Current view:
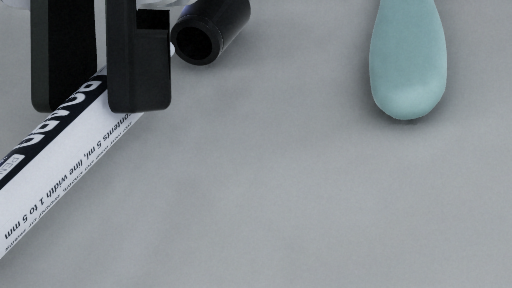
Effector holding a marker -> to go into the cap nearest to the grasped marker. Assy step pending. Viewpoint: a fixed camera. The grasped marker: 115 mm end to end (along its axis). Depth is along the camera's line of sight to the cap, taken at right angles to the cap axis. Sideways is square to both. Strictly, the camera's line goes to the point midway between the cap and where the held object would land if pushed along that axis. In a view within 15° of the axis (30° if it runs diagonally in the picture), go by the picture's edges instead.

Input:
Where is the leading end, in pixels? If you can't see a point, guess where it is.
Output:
(168, 46)

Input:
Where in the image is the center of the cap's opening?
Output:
(194, 43)

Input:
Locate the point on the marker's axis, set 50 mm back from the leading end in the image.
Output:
(81, 129)

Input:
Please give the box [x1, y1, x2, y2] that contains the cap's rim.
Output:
[176, 26, 212, 59]

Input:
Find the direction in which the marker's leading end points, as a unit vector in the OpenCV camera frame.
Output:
[0.40, -0.48, 0.78]

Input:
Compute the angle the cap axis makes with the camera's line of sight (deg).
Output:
38 degrees

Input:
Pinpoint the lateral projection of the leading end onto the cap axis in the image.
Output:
(185, 55)

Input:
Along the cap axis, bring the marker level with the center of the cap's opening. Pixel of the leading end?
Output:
(176, 34)

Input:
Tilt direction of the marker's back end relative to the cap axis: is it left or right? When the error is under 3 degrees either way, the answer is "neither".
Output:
left

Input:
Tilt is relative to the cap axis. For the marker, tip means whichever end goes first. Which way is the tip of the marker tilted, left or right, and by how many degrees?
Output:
Right, 6 degrees

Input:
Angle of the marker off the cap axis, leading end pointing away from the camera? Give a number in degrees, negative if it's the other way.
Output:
1

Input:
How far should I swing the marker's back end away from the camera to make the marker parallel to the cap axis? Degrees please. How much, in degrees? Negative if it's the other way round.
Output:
1
